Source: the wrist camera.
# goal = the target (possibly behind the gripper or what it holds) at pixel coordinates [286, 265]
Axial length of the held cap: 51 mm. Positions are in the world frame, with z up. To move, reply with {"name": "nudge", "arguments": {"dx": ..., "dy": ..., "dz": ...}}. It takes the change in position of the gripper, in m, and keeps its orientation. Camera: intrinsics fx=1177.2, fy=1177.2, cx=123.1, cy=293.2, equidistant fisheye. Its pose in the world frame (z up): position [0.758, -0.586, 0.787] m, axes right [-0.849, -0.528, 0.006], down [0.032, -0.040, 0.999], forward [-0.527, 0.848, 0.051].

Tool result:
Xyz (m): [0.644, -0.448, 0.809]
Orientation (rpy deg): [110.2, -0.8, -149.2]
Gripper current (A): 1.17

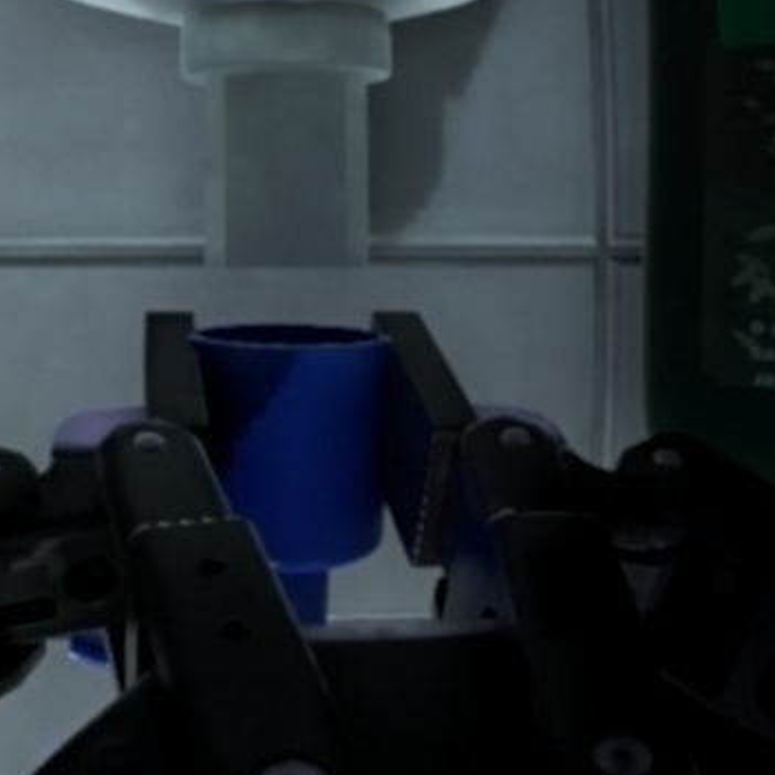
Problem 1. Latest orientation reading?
[110.2, -0.8, -149.2]
